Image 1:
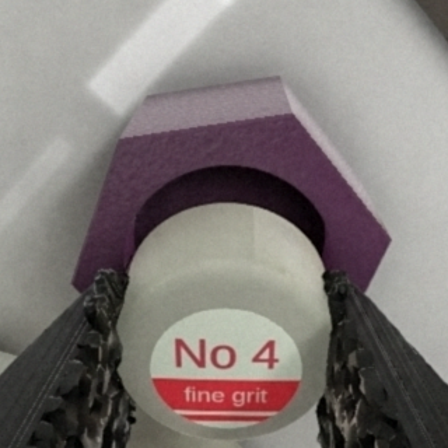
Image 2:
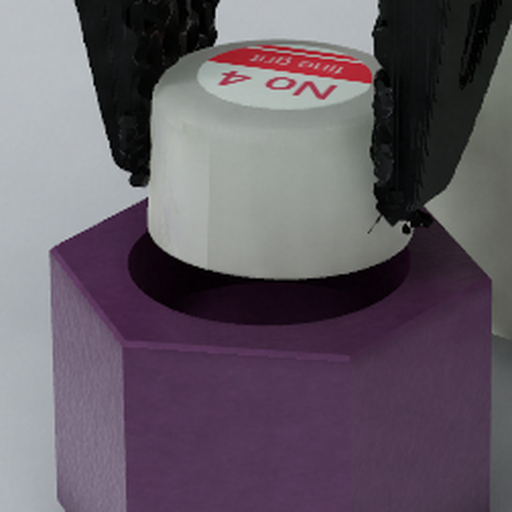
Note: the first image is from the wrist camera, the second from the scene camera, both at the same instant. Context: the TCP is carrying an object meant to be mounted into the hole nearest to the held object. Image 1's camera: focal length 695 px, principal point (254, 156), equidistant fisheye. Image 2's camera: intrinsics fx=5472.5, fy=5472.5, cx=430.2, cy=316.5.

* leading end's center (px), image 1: (227, 293)
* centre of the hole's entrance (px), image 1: (228, 265)
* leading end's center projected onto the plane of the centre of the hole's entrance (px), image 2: (280, 248)
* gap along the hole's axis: 3 mm
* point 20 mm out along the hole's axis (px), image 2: (267, 101)
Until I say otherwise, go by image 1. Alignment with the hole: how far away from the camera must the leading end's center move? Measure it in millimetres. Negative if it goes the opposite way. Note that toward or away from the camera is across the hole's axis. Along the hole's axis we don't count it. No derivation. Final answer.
-3
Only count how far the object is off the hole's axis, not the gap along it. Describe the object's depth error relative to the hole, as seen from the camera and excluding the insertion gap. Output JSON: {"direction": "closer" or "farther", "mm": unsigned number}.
{"direction": "farther", "mm": 3}
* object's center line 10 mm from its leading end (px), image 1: (225, 330)
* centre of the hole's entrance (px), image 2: (269, 260)
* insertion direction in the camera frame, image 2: [0.00, 0.89, 0.46]
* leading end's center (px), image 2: (280, 228)
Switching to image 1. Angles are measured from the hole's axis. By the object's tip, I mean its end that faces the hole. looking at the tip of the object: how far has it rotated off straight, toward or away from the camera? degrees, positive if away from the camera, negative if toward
-4°
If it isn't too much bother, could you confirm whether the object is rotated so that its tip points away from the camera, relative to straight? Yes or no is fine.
No
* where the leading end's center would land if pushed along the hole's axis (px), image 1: (227, 285)
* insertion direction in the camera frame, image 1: [-0.02, -0.28, 0.96]
